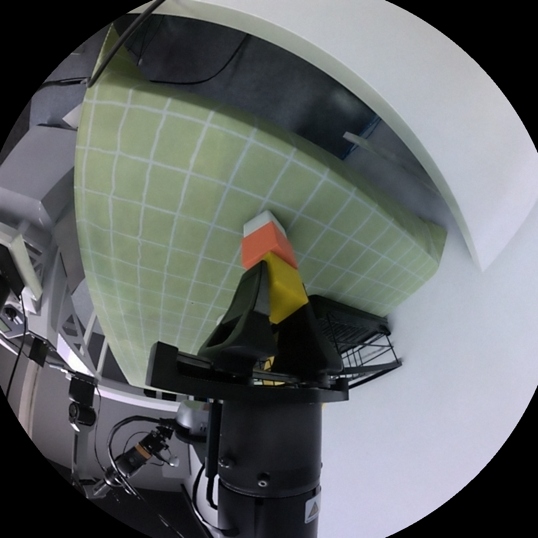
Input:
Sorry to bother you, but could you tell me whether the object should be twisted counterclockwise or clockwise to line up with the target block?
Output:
Clockwise
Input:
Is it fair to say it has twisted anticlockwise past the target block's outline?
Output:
Yes
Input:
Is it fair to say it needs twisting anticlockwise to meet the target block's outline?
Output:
No
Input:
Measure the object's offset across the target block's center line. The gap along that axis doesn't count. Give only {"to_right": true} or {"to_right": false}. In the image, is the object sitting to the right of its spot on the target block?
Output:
{"to_right": false}
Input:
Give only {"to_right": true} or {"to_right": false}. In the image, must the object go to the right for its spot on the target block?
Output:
{"to_right": true}
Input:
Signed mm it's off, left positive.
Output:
1.5 mm
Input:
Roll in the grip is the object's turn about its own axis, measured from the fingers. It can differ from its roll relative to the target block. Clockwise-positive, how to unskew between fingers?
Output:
-5°
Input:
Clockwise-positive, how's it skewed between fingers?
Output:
+5°
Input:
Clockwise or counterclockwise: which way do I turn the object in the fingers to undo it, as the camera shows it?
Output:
counterclockwise
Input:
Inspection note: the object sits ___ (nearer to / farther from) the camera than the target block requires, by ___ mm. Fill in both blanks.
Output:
Farther from, 3.8 mm
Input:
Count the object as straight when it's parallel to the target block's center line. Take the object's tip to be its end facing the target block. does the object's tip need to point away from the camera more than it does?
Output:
no
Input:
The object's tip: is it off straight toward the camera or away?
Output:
Away, by 6°.
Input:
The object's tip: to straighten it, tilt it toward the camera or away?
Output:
Toward, by 6°.
